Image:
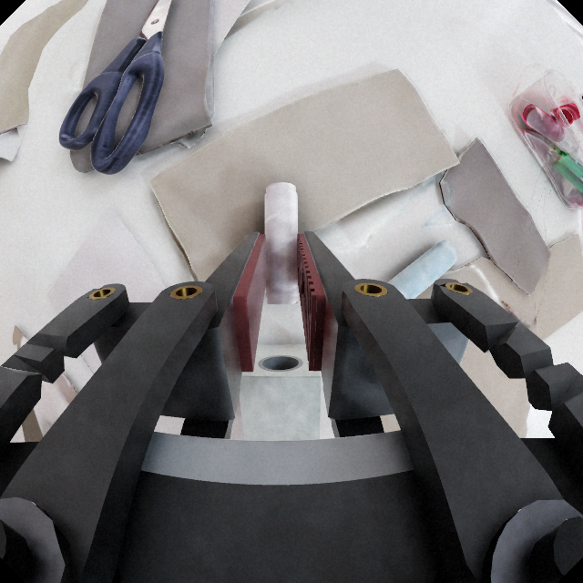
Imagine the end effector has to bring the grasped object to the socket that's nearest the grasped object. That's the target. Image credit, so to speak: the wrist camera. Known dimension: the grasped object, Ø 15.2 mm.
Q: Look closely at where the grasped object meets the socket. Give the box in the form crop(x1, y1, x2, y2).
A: crop(170, 190, 390, 410)
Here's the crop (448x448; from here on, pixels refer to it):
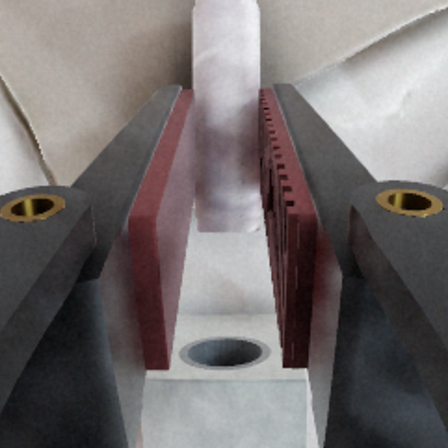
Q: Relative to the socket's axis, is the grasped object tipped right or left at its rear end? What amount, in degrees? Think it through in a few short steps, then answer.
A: Leading end at (228, 231)
50 mm back along its center line: (226, 12)
If it were straight, that would be at (223, 7)
The difference has a component of 2.9 px right
At about 4.42 px/mm, that's 2.9 / 4.42 = 0.7 mm
Its rear end leans asin(0.7 / 50) = 1° that way, so its leading end points left
Answer: right, 1°
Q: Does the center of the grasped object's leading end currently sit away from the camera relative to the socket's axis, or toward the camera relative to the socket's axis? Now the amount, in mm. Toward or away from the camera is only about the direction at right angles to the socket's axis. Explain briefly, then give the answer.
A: Leading end at (228, 231), socket at (224, 351)
Gap along the axis ≈ 26.7 mm
Pushed straight in, it lands at (231, 343)
Its miss has a component of 8.3 px away from the camera
Scale that way ≈ 1.57 px/mm
Offset = 8.3 / 1.57 = 5.3 mm
Answer: away, 5.3 mm
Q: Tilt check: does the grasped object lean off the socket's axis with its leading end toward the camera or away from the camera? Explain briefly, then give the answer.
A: If it were straight, the grasped object would be seen about 81° from end-on
It's seen about 86° from end-on
Its rear end leans 86 - 81 = 5° away from the camera, so its leading end points toward the camera
Answer: toward
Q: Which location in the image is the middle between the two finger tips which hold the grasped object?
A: (227, 136)
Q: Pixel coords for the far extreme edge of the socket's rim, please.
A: (224, 338)
